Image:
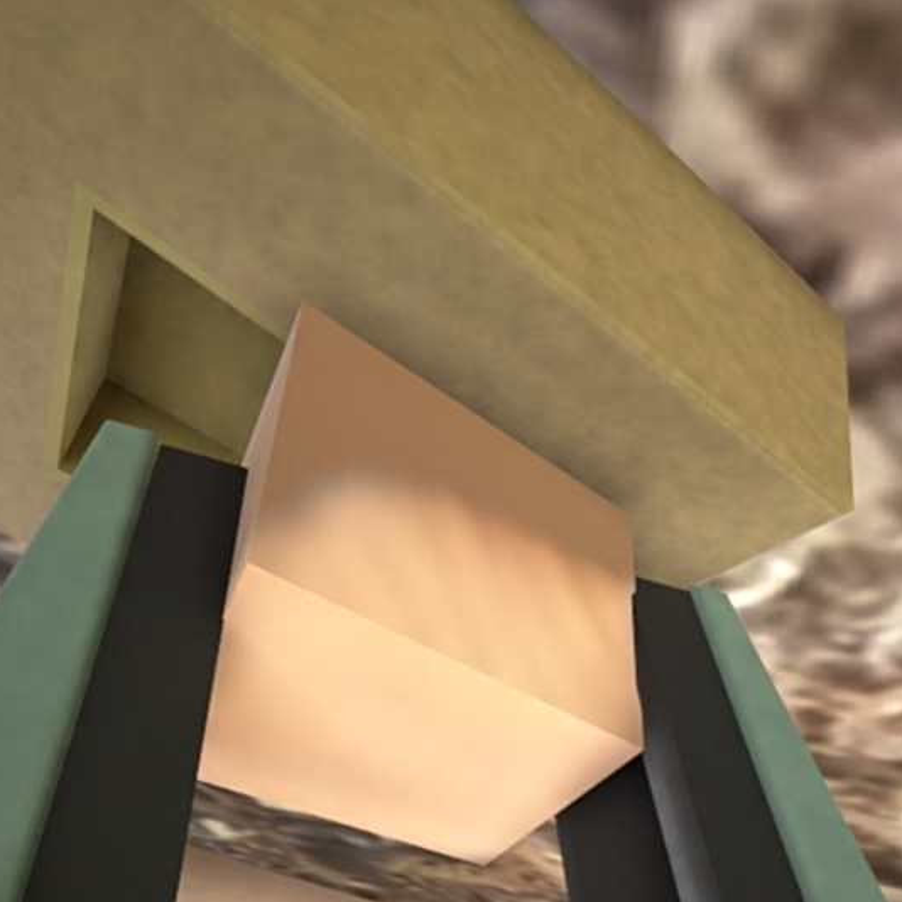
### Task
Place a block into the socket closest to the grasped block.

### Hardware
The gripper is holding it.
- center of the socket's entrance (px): (256, 463)
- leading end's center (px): (418, 521)
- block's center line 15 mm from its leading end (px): (406, 646)
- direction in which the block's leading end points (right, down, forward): [0.01, -0.82, 0.57]
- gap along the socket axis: 5 mm
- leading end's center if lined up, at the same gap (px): (244, 497)
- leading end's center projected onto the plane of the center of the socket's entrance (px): (426, 487)

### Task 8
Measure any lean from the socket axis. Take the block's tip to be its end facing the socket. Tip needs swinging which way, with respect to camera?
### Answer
Toward the camera.

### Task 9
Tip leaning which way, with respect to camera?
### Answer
Away from the camera.

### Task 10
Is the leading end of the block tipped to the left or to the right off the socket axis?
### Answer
left

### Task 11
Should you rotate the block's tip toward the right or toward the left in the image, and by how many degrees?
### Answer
Toward the right, 6°

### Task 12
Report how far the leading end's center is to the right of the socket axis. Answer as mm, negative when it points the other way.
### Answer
17

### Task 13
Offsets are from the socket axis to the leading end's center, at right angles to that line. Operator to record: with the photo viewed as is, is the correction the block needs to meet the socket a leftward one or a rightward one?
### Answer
Leftward
